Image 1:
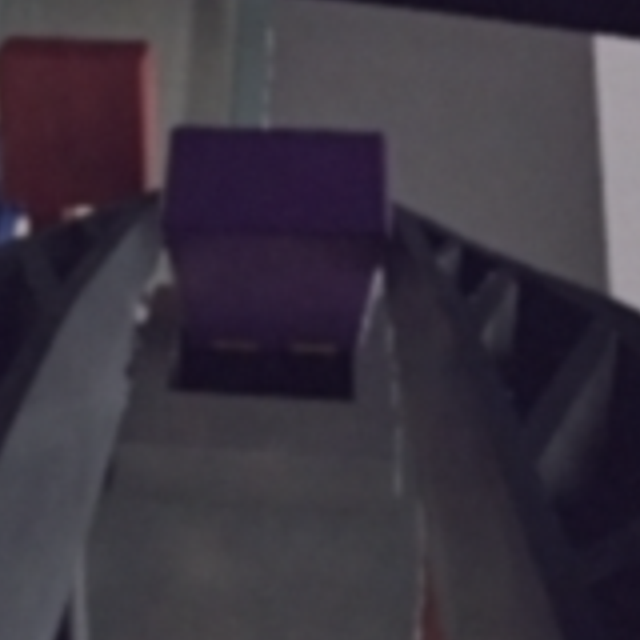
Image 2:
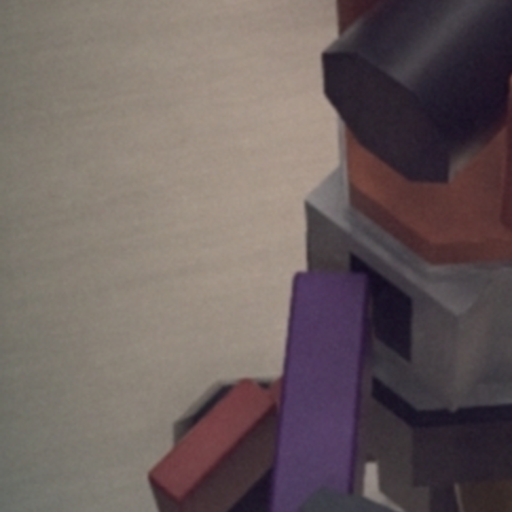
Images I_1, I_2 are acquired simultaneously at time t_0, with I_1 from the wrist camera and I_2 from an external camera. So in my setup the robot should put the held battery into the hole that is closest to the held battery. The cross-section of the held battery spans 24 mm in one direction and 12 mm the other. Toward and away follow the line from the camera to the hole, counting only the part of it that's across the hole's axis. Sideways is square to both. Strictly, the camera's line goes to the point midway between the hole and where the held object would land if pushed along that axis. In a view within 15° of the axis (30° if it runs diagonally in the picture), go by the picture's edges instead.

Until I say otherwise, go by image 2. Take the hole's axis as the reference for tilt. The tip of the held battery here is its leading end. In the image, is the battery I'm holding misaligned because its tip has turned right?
No
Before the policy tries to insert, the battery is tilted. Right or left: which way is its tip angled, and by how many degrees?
Left, 34 degrees
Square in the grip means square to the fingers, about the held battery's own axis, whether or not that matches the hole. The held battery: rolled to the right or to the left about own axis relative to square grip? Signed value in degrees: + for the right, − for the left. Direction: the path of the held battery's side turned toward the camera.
-1
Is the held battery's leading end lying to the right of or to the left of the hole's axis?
Left
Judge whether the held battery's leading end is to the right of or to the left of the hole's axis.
Left
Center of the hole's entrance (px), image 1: (263, 361)
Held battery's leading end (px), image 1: (276, 307)
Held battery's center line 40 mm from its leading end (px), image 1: (276, 208)
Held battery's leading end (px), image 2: (335, 305)
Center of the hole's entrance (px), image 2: (380, 310)
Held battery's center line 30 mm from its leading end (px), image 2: (320, 478)
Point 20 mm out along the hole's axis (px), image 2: (297, 396)
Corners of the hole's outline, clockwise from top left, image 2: (347, 248), (412, 298), (411, 367), (352, 321)
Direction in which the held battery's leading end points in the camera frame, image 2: [0.02, -0.84, 0.54]
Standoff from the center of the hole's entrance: 4.7 mm
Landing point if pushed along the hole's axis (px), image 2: (355, 286)
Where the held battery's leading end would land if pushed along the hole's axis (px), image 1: (275, 335)
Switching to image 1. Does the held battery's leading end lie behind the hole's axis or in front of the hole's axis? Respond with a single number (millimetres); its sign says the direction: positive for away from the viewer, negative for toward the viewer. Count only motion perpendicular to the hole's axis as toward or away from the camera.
5.5
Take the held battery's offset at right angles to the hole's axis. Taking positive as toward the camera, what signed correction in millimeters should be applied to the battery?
+5.5 mm
